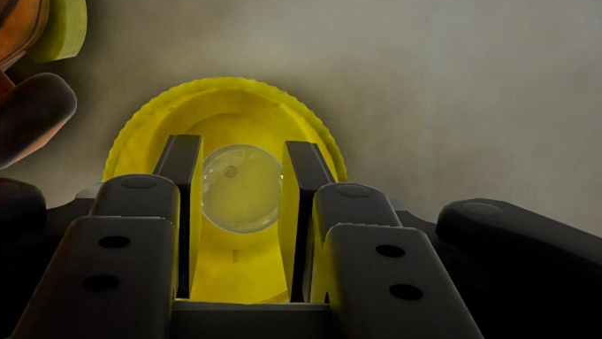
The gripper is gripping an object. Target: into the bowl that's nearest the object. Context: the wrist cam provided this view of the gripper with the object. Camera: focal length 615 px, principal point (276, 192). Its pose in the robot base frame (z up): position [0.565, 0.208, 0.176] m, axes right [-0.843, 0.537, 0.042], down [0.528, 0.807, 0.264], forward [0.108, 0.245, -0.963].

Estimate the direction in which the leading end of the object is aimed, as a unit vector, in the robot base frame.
[-0.08, -0.14, -0.99]
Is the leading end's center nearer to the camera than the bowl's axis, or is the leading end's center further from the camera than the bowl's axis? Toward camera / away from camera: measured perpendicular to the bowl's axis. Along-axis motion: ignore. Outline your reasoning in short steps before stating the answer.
Leading end at (242, 185), bowl at (226, 203)
Gap along the axis ≈ 4.4 mm
Pushed straight in, it lands at (242, 180)
Its miss has a component of 24.2 px nearer to the camera
Scale that way ≈ 4.1 px/mm
Offset = 24.2 / 4.1 = 5.9 mm
Answer: nearer
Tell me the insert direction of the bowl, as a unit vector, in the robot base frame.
[0.00, 0.00, -1.00]
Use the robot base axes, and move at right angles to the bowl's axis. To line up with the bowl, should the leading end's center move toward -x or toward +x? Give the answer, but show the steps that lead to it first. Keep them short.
Move to the right ≈ -3.2 mm, along [-0.78, 0.62, 0.00]
Move further from the camera ≈ 5.9 mm, along [0.62, 0.78, 0.00]
x: -3.2 × -0.78 + 5.9 × 0.62 = 6.2 mm
Answer: +x
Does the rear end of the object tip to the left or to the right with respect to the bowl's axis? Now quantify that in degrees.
1° right
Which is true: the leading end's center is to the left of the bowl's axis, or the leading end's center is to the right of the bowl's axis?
right
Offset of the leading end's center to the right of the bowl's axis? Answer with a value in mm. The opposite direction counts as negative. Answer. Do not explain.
3.2
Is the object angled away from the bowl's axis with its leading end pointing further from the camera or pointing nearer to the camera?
nearer
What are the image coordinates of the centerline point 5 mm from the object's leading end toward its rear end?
(242, 194)
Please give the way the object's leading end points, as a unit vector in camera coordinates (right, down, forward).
[-0.05, -0.42, 0.91]
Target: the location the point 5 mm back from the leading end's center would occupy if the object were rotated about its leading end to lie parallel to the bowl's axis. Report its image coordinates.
(242, 191)
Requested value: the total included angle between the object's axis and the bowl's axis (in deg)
9
